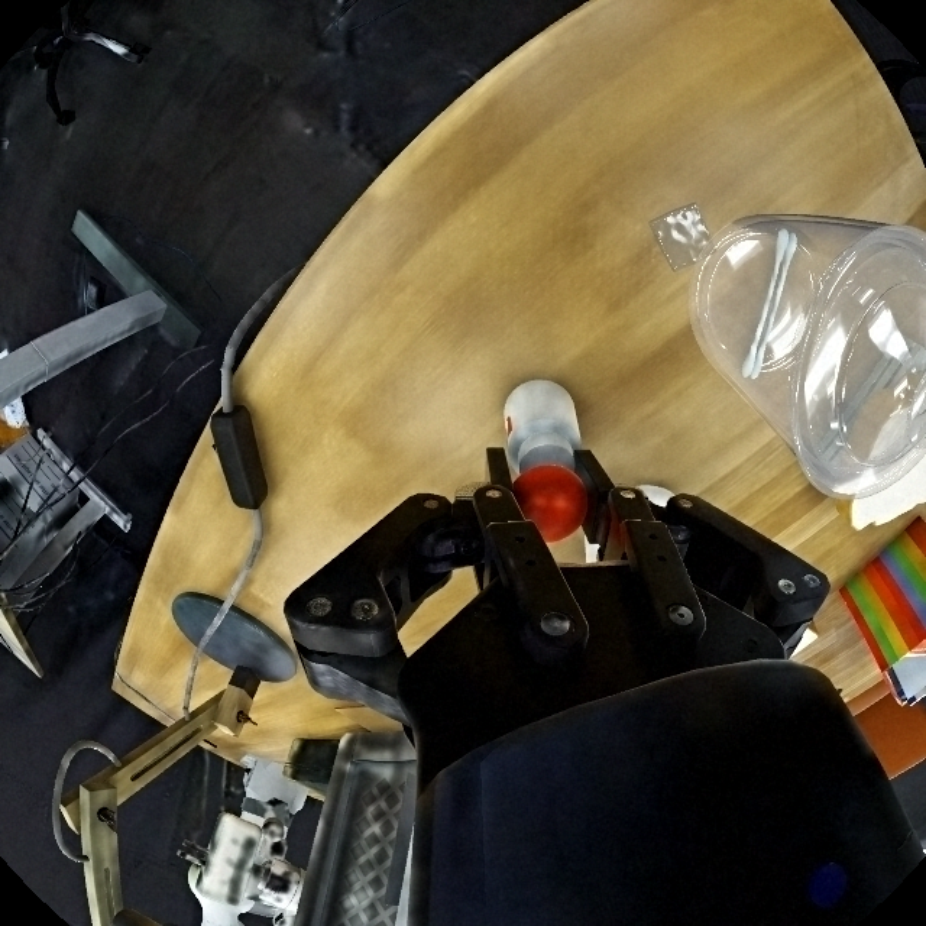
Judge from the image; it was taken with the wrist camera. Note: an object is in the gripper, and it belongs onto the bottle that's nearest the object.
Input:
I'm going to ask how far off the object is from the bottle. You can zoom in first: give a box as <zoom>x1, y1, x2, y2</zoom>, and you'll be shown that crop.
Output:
<zoom>480, 400, 640, 560</zoom>
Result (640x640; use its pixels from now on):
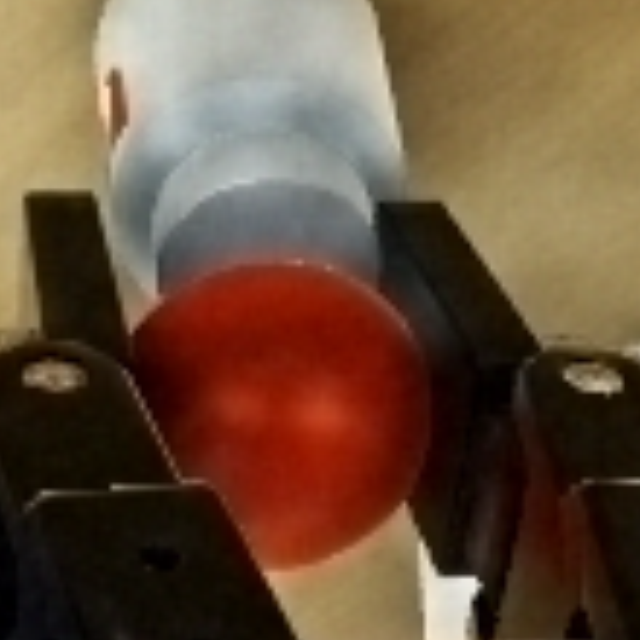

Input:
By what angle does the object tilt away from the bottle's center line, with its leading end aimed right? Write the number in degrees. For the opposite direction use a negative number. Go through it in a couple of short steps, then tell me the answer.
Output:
Leading end at [263, 404]
10 mm back along its center line: [283, 462]
If it were straight, that would be at [270, 475]
The difference has a component of 14.0 px right
At about 11.59 px/mm, that's 14.0 / 11.59 = 1.2 mm
Its back end leans asin(1.2 / 10) = 7° that way, so its leading end points left
So: -7

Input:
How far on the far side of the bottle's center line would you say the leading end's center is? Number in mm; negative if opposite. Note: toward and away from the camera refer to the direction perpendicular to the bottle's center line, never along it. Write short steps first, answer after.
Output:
Leading end at [263, 404], bottle at [269, 277]
Gap along the axis ≈ 13.6 mm
Pushed straight on, it lands at [254, 319]
Its miss has a component of 40.3 px farther from the camera
Scale that way ≈ 8.46 px/mm
Offset = 40.3 / 8.46 = 4.8 mm
So: 4.8

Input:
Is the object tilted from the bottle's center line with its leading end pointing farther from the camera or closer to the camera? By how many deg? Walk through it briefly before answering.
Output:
If it were straight, the object would be seen about 38° from end-on
It's seen about 32° from end-on
Its back end leans 38 - 32 = 6° closer to the camera, so its leading end points farther from the camera
So: 6 degrees farther
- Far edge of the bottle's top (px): [279, 368]
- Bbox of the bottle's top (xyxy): [155, 179, 382, 368]
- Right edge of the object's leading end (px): [421, 375]
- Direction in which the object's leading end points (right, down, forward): [0.00, -0.42, 0.91]
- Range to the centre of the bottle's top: 16.2 cm
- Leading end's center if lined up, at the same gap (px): [280, 360]
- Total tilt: 10 degrees
